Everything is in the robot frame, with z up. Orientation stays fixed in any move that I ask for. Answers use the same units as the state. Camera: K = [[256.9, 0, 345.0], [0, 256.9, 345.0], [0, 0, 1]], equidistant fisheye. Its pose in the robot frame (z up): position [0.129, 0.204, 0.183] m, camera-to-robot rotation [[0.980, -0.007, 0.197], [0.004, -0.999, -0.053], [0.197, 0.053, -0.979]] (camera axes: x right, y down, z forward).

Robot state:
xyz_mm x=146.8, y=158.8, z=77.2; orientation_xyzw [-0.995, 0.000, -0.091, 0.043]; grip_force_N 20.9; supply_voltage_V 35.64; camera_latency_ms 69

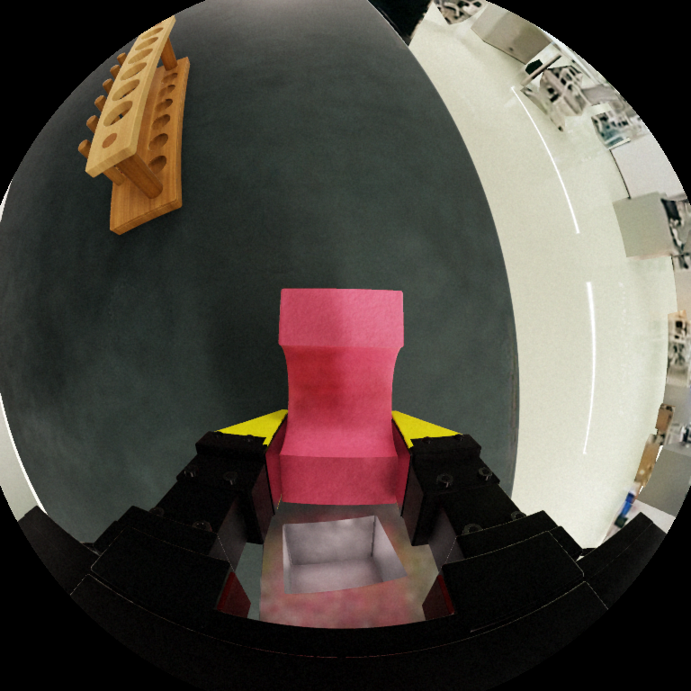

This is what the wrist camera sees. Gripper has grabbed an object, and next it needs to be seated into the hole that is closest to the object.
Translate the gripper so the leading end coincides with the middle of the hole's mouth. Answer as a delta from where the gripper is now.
x=-3.9, y=-24.7, z=18.7
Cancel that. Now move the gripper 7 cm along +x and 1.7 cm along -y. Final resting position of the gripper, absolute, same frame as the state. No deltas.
x=216.8, y=141.8, z=77.2
